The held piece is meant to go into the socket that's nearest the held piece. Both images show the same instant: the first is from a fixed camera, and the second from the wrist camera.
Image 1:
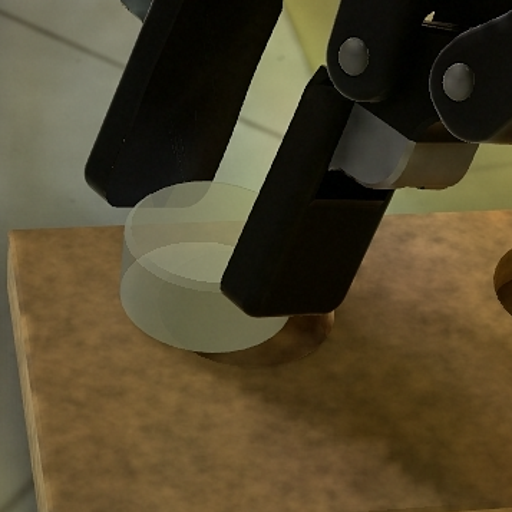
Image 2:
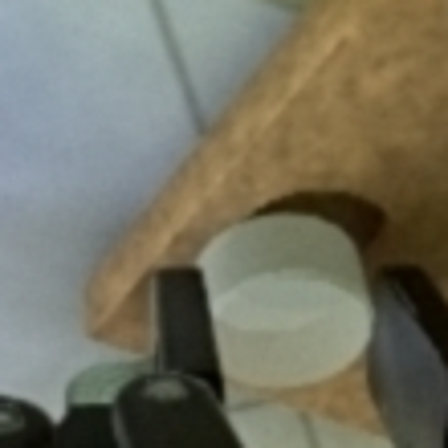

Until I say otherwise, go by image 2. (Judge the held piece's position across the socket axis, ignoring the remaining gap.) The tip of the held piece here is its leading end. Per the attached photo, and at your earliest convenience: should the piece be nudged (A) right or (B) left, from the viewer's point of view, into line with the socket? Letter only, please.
A
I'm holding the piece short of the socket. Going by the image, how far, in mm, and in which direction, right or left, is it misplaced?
5.9 mm, left
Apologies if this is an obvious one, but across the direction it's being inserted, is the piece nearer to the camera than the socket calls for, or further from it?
further
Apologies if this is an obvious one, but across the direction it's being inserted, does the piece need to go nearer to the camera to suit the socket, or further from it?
nearer
